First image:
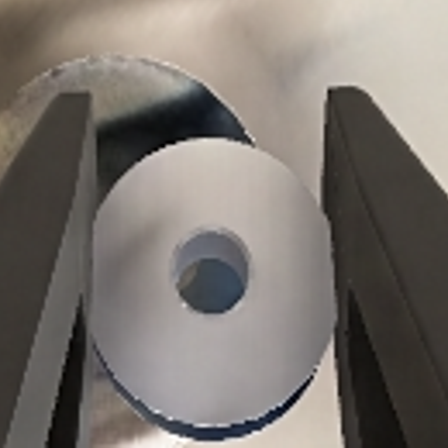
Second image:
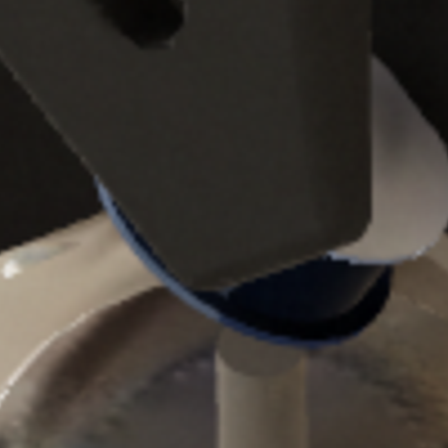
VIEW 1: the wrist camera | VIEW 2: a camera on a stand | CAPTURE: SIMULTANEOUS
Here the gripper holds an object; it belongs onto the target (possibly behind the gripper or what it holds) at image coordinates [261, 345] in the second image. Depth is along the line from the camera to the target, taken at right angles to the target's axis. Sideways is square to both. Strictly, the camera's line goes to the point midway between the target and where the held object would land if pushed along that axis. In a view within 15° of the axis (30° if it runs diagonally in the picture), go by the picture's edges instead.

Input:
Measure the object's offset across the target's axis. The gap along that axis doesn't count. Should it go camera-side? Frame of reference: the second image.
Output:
Yes.
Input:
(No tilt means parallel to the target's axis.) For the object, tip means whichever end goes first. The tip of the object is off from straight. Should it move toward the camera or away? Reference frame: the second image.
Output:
away
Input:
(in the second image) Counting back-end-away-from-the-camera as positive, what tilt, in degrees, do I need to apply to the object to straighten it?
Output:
-3 degrees
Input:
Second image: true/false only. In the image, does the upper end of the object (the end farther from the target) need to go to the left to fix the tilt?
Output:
true
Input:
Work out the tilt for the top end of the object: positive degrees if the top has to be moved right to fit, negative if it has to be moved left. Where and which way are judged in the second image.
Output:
-30°
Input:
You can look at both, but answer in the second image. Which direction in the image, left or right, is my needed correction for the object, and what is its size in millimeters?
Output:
Right, 1 mm
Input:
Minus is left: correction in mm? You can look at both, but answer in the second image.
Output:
1 mm
